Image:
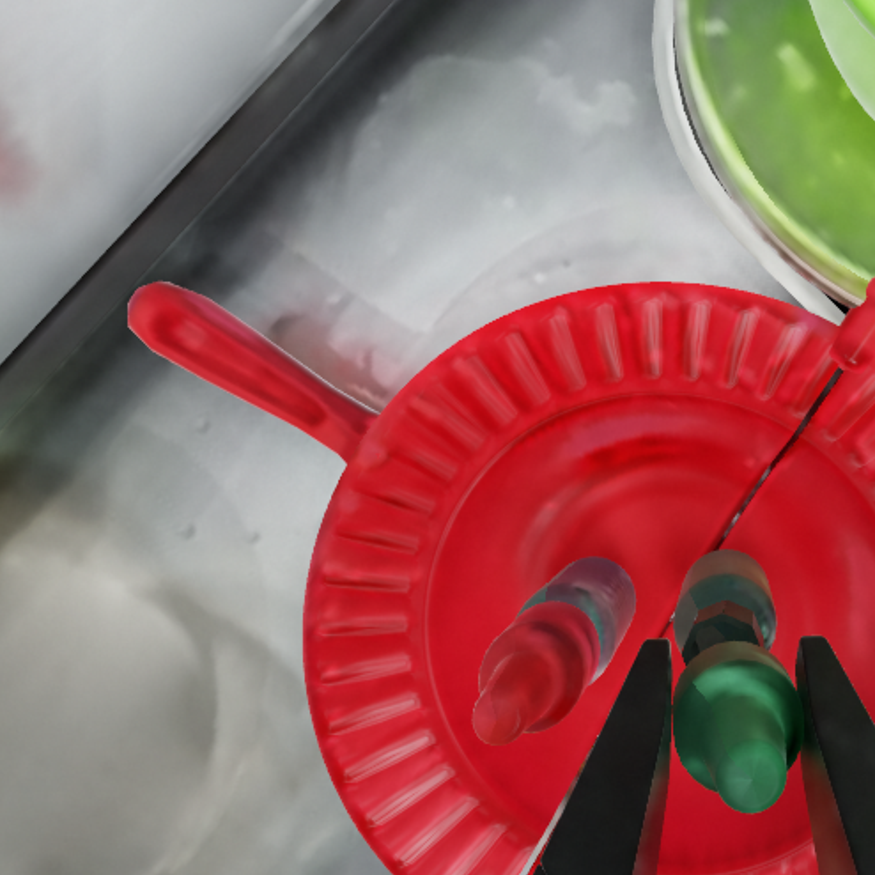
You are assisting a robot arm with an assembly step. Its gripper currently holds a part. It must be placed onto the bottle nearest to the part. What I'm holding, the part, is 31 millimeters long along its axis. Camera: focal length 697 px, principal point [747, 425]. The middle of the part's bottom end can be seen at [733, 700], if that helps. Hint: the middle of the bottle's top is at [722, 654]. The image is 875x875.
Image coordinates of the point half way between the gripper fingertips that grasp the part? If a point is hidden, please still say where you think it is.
[726, 653]
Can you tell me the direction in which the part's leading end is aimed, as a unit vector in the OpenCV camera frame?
[-0.05, 0.09, 0.99]
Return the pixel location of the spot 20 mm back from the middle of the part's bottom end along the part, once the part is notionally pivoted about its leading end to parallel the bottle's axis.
[727, 757]
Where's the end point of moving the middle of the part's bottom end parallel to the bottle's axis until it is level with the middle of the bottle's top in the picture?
[737, 663]
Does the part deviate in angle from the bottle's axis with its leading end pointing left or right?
Left
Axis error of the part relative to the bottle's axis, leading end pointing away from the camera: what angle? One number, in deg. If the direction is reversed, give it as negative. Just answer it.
5
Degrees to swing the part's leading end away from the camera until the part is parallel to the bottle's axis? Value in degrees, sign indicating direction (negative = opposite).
-5
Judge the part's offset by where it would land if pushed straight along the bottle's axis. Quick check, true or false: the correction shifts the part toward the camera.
True
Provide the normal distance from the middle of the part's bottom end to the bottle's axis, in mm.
3.4
